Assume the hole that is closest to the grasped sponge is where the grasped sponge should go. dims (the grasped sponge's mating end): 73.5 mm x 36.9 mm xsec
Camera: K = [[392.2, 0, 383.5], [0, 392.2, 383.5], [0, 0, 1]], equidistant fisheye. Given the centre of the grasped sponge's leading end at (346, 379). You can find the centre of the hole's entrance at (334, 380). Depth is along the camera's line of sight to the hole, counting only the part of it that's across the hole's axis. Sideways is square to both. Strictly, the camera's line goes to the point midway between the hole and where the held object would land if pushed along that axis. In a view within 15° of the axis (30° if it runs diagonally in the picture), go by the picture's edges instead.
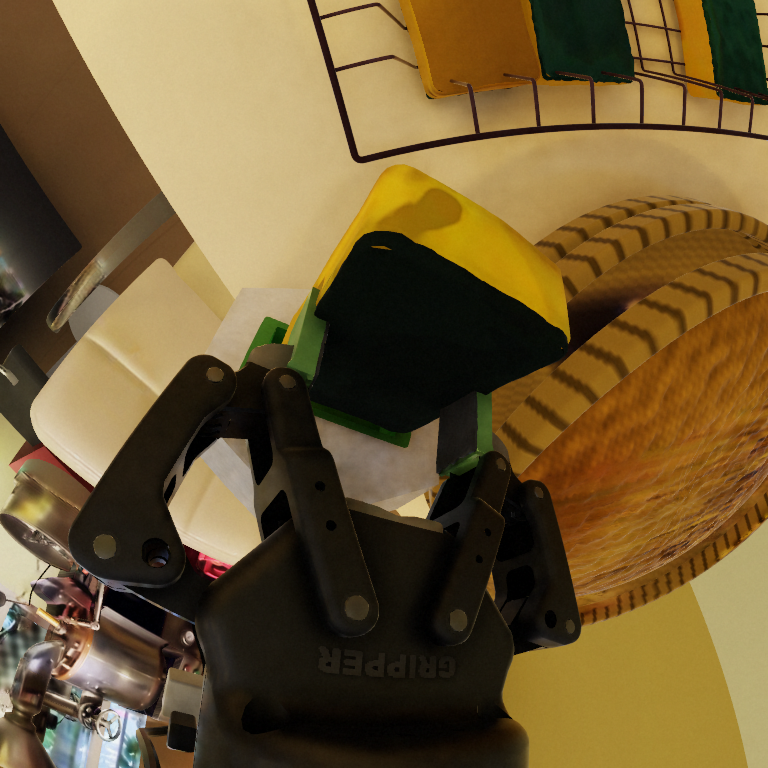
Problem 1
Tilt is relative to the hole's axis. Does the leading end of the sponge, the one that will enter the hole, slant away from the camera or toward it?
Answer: away
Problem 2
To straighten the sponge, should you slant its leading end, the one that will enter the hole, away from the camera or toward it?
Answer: toward
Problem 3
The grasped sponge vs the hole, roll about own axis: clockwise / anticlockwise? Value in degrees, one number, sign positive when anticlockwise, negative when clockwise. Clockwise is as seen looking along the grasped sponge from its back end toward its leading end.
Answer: 1
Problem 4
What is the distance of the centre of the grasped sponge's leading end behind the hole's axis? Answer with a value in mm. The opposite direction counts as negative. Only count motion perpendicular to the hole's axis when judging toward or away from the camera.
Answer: 0
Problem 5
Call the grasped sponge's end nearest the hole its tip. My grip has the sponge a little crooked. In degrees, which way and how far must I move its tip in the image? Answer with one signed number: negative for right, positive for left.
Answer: -6°
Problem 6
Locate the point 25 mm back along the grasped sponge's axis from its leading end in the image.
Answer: (368, 359)
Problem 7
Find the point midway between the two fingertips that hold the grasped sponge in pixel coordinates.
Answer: (391, 343)
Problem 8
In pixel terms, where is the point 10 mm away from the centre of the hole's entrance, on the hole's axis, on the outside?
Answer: (341, 369)
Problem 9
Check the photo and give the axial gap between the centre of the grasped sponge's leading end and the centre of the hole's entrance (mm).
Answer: 6 mm
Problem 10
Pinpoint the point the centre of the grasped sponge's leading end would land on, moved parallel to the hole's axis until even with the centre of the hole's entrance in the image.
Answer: (342, 386)
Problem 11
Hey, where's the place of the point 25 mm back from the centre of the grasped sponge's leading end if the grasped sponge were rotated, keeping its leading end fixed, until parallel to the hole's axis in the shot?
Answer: (367, 349)
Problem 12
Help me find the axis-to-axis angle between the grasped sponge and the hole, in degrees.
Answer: 12°
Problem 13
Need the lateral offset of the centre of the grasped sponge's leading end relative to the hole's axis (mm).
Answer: 5 mm
